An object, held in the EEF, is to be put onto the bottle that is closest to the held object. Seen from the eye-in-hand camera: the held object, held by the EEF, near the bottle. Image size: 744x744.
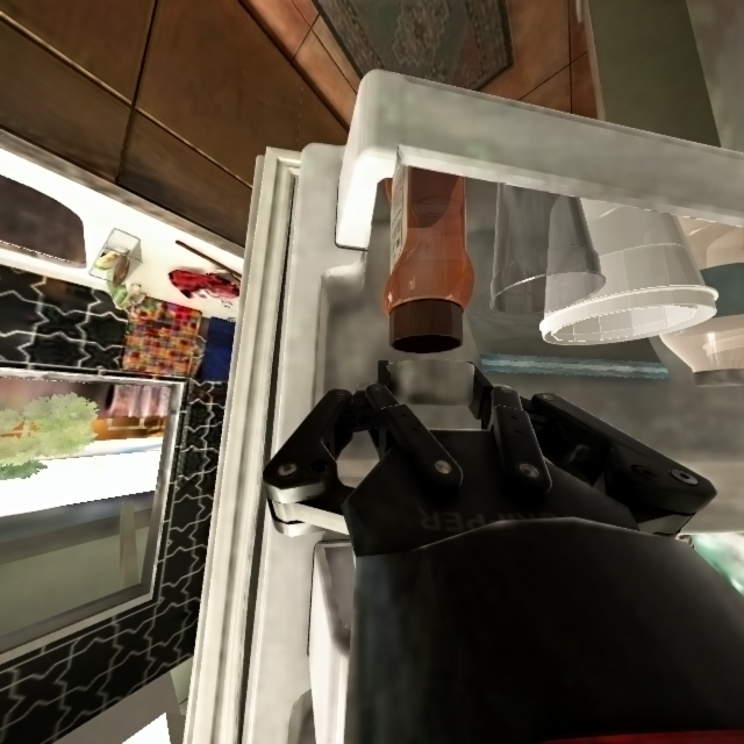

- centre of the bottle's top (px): (424, 345)
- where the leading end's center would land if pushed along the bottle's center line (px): (428, 344)
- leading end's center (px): (428, 367)
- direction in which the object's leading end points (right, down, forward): [0.04, -0.99, 0.14]

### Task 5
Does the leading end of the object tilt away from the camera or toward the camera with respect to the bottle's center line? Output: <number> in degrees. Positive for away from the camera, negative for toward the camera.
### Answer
-0.6
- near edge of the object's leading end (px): (428, 358)

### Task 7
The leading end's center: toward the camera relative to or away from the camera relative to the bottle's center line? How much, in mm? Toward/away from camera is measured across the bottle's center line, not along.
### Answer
Unclear from this view: probably between 10.0 mm toward and 3.0 mm away. I'd look again from closer, or from another side.
